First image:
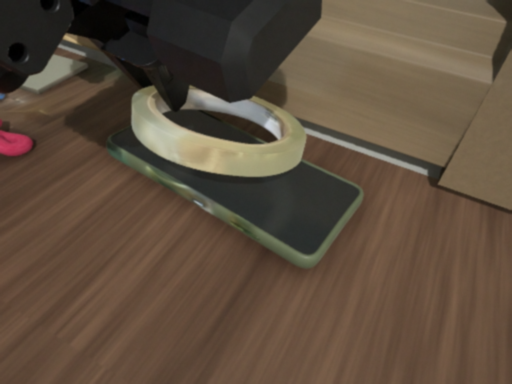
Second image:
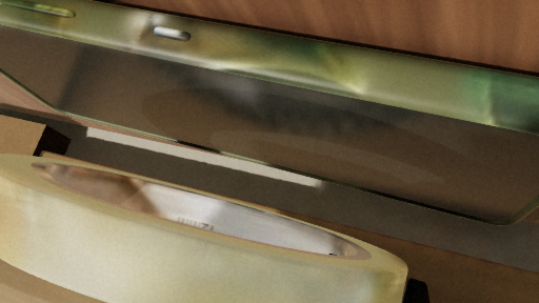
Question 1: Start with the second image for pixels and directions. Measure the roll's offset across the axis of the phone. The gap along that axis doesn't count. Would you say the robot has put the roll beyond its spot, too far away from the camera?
No
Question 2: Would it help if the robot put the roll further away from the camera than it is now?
Yes
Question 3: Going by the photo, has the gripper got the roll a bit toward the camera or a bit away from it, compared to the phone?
A bit toward the camera, 8.7 mm.
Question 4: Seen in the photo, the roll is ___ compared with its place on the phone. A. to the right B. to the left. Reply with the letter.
A
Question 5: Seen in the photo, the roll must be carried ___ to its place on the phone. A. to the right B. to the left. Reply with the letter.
B
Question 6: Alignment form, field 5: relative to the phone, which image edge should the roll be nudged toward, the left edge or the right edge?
Left edge
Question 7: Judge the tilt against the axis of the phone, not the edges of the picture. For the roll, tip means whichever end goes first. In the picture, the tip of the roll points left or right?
left
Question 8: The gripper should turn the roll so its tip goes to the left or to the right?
So the tip goes to the right.
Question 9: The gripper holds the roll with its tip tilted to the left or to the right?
The tip is tilted to the left.
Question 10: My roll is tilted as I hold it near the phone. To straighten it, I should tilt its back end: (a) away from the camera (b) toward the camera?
b
